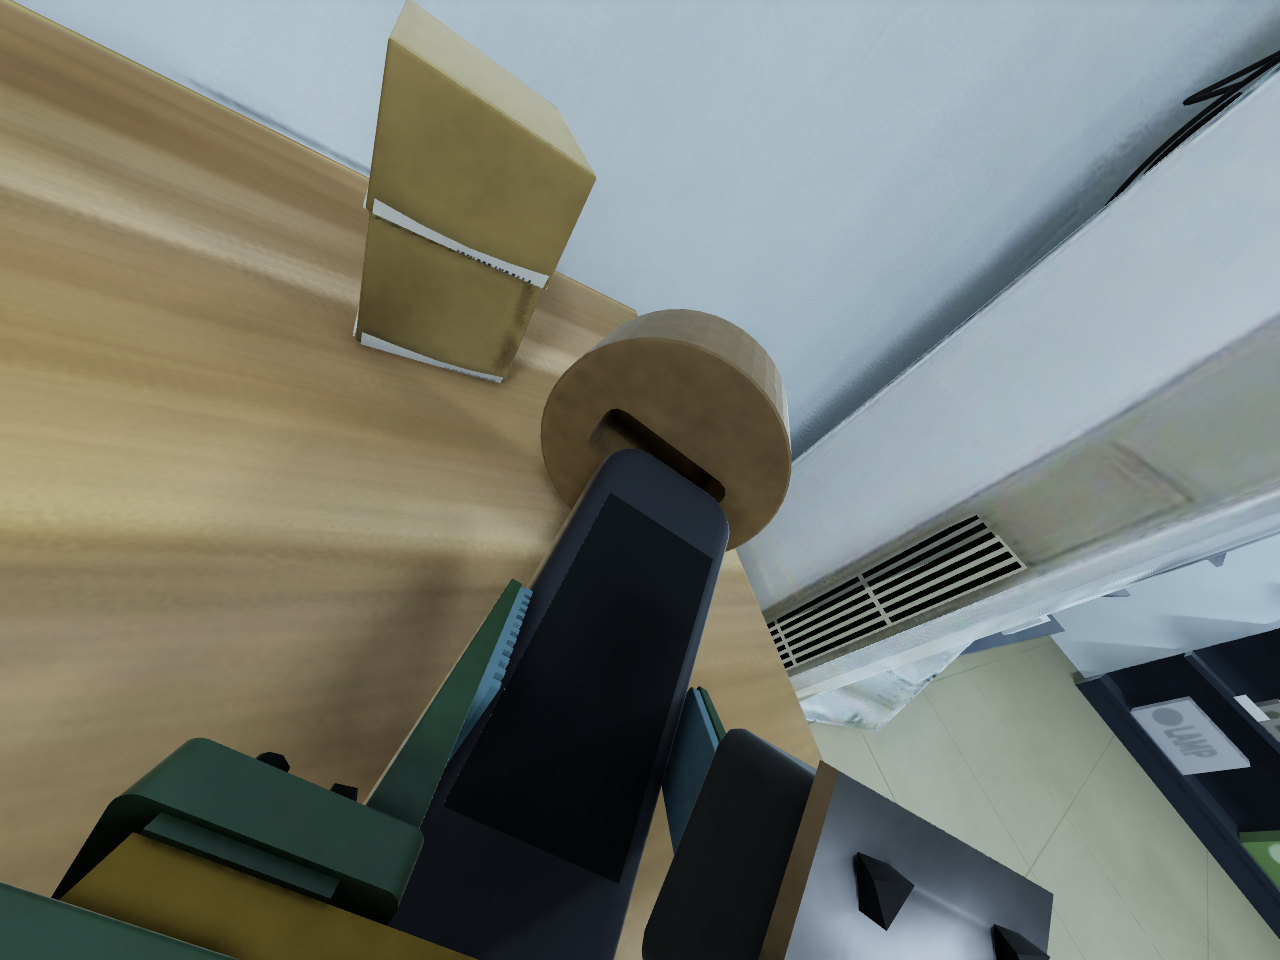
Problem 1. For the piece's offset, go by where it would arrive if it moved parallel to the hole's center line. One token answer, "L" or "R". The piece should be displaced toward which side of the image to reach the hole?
L
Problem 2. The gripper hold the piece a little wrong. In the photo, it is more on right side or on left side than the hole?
Right side
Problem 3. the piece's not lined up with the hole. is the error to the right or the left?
to the right
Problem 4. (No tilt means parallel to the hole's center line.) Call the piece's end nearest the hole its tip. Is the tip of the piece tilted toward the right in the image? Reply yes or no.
yes
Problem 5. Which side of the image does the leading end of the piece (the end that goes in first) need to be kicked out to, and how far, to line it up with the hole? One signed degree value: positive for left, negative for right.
2°
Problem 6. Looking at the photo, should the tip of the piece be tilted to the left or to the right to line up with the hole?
To the left.
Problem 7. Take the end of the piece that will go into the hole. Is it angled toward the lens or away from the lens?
Toward the lens
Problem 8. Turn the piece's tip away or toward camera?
away
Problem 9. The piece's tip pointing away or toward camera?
toward
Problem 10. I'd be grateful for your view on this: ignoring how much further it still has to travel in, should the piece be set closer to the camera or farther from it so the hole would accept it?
closer
